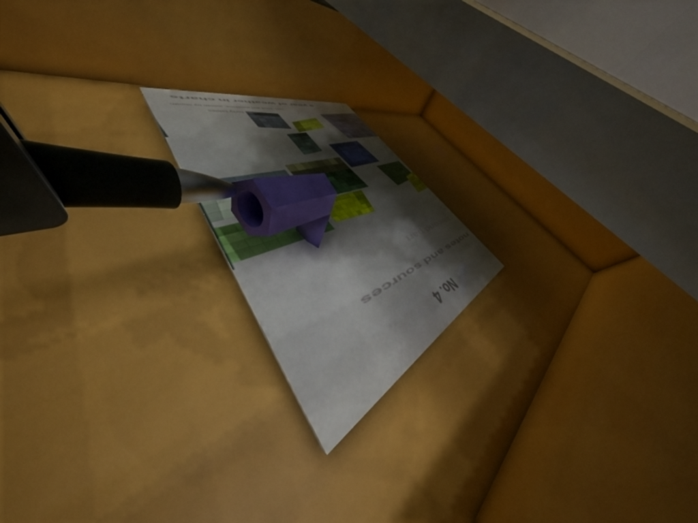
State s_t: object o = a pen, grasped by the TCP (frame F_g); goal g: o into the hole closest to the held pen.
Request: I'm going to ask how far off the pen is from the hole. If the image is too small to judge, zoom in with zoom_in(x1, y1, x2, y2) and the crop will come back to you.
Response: zoom_in(0, 40, 320, 360)
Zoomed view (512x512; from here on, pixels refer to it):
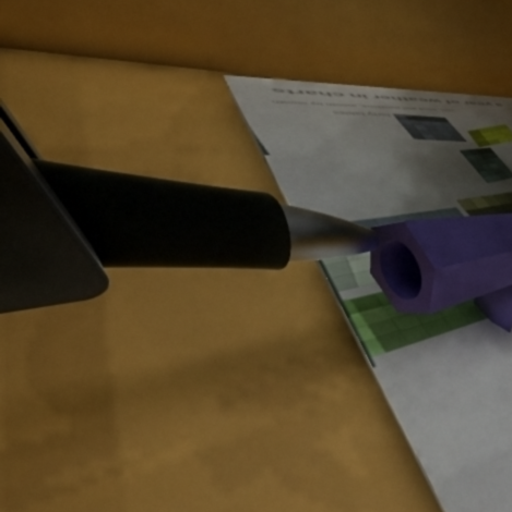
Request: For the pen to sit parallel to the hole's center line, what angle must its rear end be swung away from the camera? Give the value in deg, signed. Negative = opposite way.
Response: -1
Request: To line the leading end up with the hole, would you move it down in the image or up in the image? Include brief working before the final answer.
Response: Leading end at (374, 240), hole at (400, 271)
Gap along the axis ≈ 3.3 mm
Pushed straight in, it lands at (389, 238)
Its miss has a component of 34.3 px up in the image
Scale that way ≈ 4.96 px/mm
Offset = 34.3 / 4.96 = 6.9 mm
=> down
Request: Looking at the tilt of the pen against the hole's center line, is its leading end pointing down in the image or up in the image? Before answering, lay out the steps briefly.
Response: Leading end at (374, 240)
30 mm back along its center line: (149, 223)
If it were straight, that would be at (168, 263)
The difference has a component of 46.8 px up in the image
At about 9.04 px/mm, that's 46.8 / 9.04 = 5.2 mm
Its rear end leans asin(5.2 / 30) = 10° that way, so its leading end points down in the image
=> down
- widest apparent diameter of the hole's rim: 63 px
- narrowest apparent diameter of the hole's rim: 37 px
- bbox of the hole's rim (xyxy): [379, 240, 421, 299]
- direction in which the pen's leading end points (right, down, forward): [0.51, -0.22, 0.83]
